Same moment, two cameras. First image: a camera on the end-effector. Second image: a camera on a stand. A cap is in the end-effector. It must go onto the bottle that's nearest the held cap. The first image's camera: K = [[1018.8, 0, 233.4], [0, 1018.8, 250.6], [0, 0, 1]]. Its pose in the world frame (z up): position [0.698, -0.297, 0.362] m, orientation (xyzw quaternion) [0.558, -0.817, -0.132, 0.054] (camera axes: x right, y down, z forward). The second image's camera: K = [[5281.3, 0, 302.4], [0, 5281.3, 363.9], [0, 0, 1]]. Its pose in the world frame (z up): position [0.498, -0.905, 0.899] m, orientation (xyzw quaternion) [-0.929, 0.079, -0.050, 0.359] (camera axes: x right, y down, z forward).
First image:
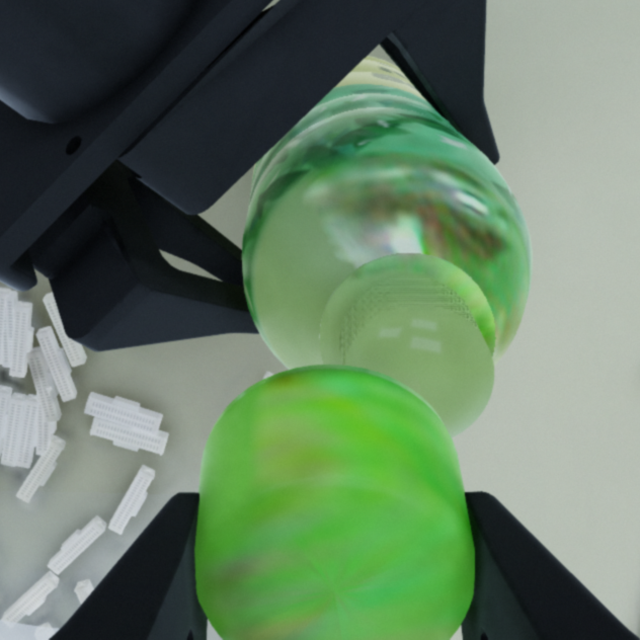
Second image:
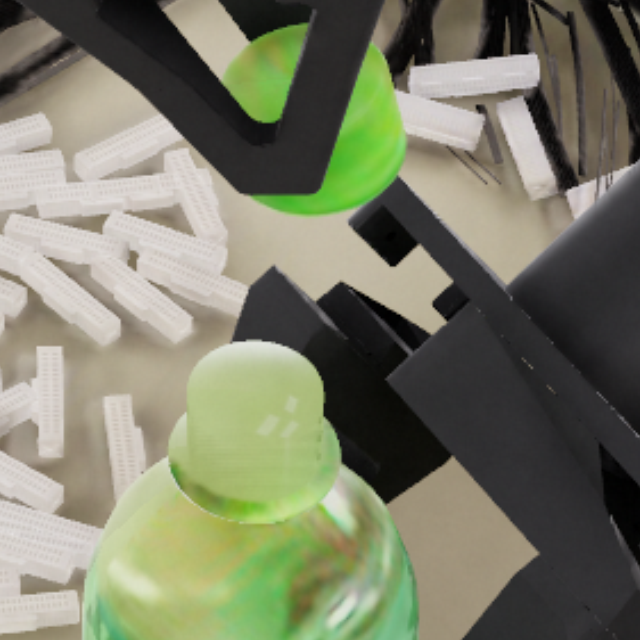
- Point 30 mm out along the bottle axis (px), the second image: (260, 274)

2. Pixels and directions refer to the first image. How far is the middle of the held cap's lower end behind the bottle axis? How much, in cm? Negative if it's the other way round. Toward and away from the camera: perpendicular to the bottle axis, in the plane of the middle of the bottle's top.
-1.01

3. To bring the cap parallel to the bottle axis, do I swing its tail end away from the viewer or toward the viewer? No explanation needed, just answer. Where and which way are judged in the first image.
Toward

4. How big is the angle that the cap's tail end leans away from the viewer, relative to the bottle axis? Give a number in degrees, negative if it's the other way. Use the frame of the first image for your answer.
11
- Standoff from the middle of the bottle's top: 4.44 cm
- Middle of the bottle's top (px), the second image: (255, 391)
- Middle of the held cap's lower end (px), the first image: (328, 467)
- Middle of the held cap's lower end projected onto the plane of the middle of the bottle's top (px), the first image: (320, 334)
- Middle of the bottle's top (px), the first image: (418, 377)
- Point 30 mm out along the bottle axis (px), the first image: (444, 466)

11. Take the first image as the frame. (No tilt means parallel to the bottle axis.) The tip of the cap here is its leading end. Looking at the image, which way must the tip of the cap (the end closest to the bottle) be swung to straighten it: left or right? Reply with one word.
left
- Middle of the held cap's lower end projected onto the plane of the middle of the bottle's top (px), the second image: (311, 332)
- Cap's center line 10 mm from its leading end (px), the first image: (331, 527)

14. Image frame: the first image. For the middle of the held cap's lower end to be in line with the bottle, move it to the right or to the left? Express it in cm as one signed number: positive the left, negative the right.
-1.43
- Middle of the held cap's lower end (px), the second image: (321, 157)
